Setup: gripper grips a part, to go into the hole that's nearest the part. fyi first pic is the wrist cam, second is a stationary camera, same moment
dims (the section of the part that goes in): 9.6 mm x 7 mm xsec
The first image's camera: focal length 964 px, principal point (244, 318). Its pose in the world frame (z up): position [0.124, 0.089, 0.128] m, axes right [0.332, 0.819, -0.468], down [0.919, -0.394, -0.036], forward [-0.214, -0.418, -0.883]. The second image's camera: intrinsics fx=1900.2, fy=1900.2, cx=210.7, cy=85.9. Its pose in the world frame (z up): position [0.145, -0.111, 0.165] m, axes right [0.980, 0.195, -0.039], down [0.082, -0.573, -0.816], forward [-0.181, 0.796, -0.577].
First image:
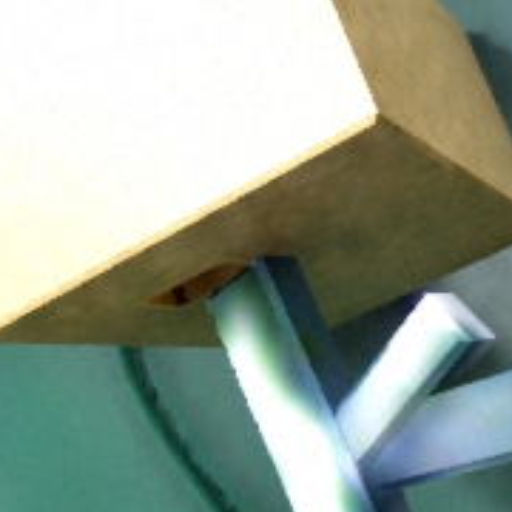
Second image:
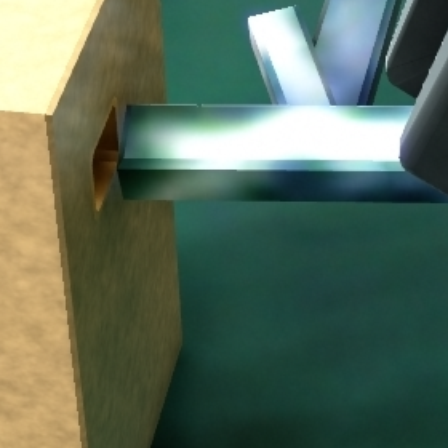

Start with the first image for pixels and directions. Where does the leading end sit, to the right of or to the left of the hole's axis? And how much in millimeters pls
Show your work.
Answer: Leading end at (248, 275), hole at (201, 285)
Gap along the axis ≈ 0.7 mm
Pushed straight in, it lands at (246, 269)
Its miss has a component of 48.1 px right
Scale that way ≈ 9.57 px/mm
Offset = 48.1 / 9.57 = 5.0 mm
Answer: 5.0 mm right

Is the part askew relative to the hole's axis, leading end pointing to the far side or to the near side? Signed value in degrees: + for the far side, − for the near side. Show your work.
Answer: If it were straight, the part would be seen about 75° from end-on
It's seen about 73° from end-on
Its back end leans 75 - 73 = 2° to the near side, so its leading end points to the far side
Answer: 2

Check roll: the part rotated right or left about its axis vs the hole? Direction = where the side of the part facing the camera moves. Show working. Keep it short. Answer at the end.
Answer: Across its leading end, its midline runs from (220, 294) to (279, 255)
Matched to the hole, that would run from (214, 294) to (284, 256)
So it's rolled about 14° left
Answer: left
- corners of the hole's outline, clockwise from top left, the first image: (142, 303), (223, 261), (258, 268), (181, 306)
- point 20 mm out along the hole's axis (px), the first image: (266, 467)
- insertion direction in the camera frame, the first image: [-0.33, -0.92, 0.21]
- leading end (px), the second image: (123, 151)
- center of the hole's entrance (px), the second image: (106, 158)
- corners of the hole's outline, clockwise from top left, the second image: (114, 101), (119, 157), (96, 216), (91, 158)
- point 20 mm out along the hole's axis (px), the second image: (290, 174)
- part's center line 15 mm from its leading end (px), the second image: (258, 158)
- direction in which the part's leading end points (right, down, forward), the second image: [-0.98, -0.04, 0.17]
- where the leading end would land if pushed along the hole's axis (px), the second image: (117, 151)
